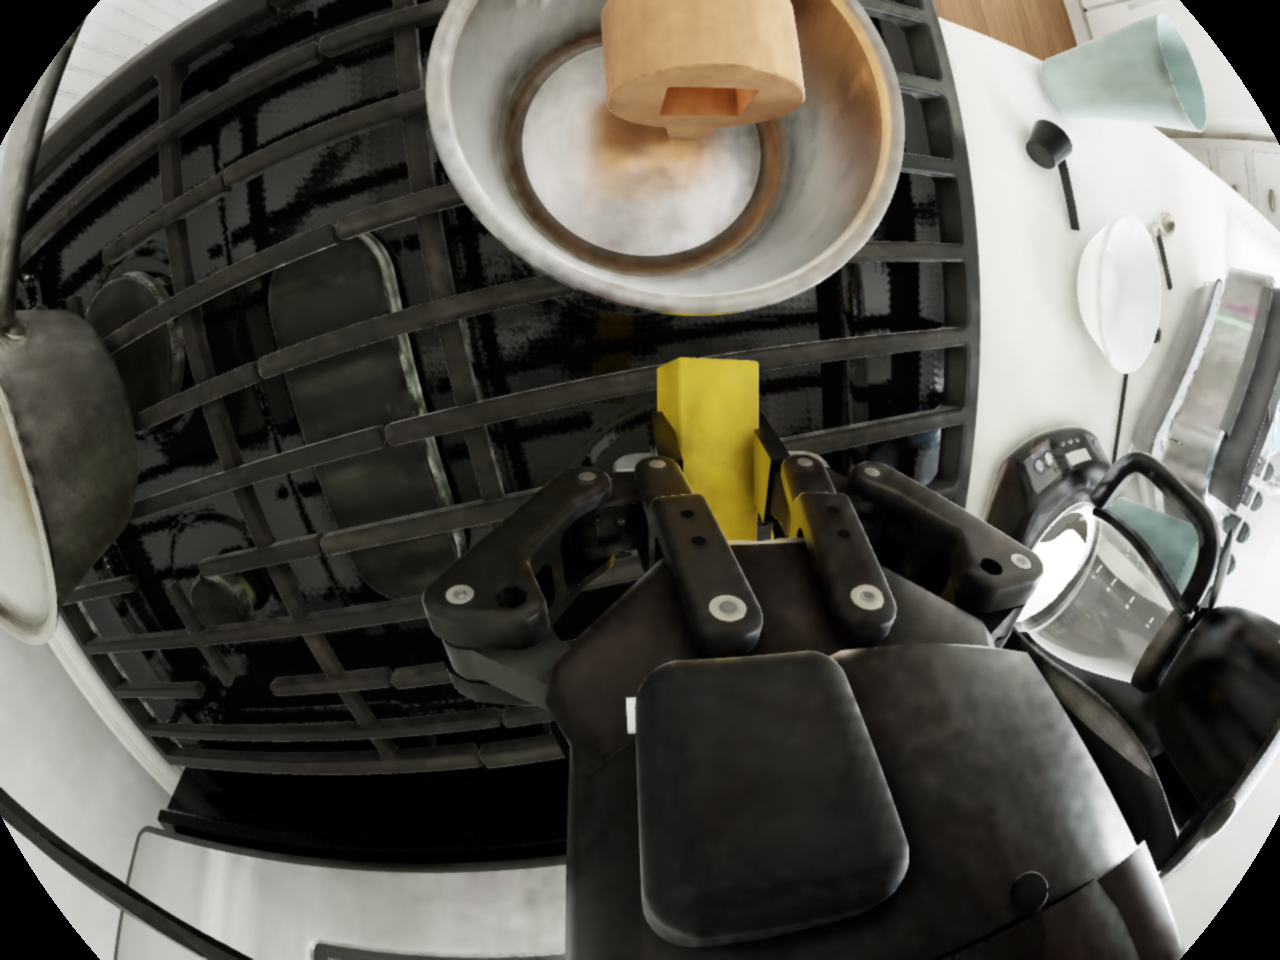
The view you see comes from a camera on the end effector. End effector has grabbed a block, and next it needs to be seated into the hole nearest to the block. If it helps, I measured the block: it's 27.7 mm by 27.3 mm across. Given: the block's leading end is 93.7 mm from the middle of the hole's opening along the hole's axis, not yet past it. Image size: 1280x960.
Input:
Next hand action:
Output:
Swing the block's tail end 17° away from the camera, pivoting on its leading end. Twist it 10° counterclockwise, as seen from its tail end. Shift the block 5.6 mm right and 11.0 mm away from the camera. Then push it straight in.
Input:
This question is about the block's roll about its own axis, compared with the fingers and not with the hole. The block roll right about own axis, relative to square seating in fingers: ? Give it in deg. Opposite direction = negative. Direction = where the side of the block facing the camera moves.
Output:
10
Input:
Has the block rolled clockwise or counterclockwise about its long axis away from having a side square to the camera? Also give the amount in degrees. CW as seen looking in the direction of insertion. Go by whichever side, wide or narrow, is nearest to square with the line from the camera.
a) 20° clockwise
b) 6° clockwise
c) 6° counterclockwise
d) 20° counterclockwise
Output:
a
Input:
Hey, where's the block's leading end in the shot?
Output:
(705, 363)
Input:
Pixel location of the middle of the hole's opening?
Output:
(706, 102)
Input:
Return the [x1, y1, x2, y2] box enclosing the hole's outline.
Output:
[659, 87, 760, 116]
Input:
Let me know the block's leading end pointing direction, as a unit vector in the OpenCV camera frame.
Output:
[-0.01, -0.99, -0.11]
